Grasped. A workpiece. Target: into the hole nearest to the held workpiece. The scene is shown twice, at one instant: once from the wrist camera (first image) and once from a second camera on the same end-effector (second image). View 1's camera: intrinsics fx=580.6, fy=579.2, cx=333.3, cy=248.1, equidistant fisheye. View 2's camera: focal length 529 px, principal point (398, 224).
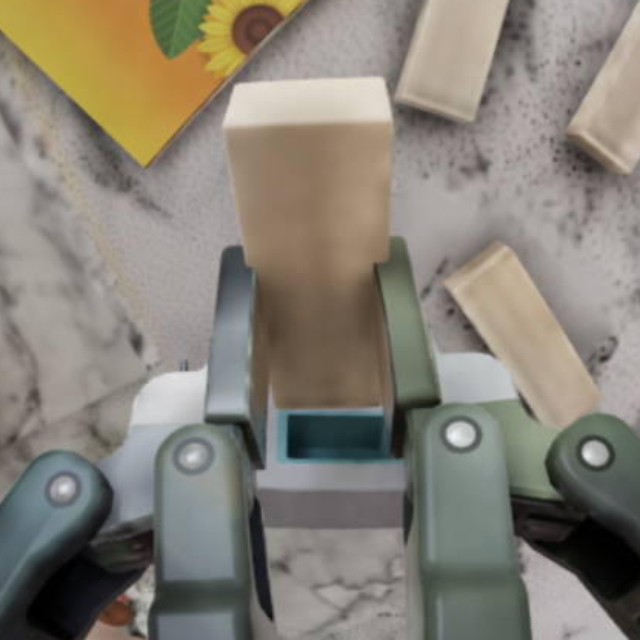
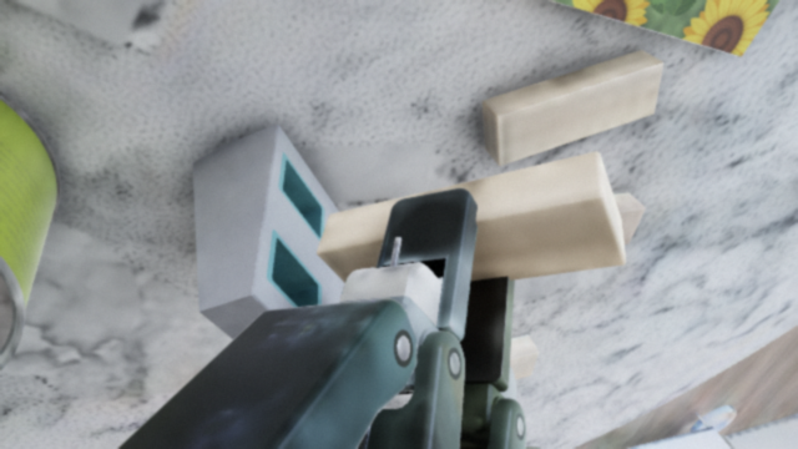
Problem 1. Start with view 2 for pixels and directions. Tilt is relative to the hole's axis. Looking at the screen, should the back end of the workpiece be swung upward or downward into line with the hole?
upward
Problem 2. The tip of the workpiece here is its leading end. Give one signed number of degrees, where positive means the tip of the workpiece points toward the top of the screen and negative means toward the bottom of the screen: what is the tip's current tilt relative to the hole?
6
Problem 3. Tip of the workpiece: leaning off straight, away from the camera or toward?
Away
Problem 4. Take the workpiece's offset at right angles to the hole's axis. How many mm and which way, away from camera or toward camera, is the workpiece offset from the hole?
3.2 mm toward the camera.
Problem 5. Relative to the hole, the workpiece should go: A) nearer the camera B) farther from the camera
B
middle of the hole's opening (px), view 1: (338, 436)
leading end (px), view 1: (327, 384)
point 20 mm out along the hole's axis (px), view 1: (344, 379)
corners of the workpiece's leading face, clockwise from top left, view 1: (277, 361), (377, 358), (381, 408), (274, 411)
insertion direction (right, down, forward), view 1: [-0.07, 0.89, 0.45]
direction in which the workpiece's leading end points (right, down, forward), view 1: [0.03, 0.74, 0.67]
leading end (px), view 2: (345, 258)
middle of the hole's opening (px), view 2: (297, 282)
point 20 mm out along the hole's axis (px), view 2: (355, 263)
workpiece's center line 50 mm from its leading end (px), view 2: (507, 228)
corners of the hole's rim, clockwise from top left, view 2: (276, 236), (318, 285), (316, 326), (271, 279)
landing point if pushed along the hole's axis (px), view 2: (290, 276)
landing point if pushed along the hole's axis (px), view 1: (322, 437)
